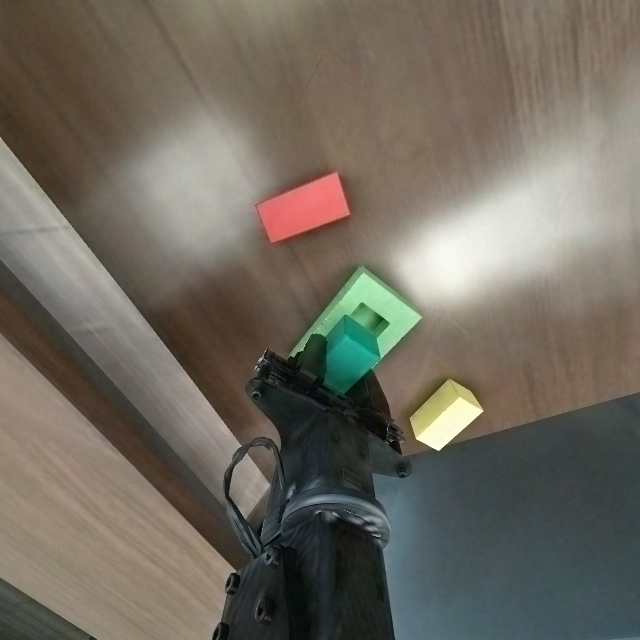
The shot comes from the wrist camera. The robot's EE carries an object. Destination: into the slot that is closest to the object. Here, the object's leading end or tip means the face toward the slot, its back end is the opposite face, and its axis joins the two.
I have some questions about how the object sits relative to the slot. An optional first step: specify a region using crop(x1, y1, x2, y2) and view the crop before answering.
crop(260, 260, 440, 440)
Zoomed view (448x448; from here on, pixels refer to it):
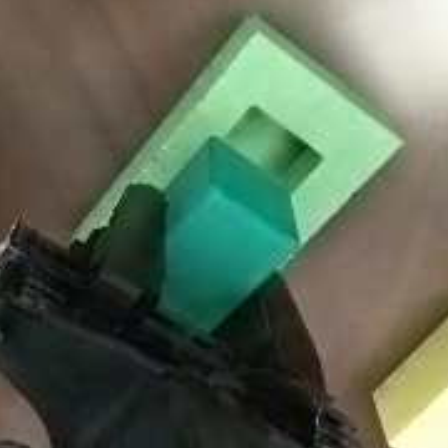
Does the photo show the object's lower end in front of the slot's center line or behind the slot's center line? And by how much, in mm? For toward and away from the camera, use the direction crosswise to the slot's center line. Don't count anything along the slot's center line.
1.7 mm in front
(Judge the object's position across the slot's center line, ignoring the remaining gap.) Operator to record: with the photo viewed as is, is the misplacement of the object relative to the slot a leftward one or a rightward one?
Leftward
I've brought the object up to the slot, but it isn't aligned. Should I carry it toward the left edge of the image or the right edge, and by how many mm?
The right edge, 13.1 mm
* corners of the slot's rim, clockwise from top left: (252, 103), (326, 157), (207, 283), (138, 237)
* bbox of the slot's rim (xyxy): [138, 103, 326, 283]
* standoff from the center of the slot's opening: 22.7 mm
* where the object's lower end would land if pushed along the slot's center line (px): (189, 195)
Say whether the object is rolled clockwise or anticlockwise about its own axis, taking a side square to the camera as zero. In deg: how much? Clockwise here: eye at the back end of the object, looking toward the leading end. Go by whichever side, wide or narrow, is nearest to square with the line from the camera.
35.1° clockwise
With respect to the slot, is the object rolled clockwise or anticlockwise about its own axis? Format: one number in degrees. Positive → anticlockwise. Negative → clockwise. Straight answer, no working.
0.2
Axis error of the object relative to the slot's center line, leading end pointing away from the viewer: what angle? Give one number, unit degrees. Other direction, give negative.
-4.3
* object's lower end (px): (188, 229)
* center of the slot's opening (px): (228, 198)
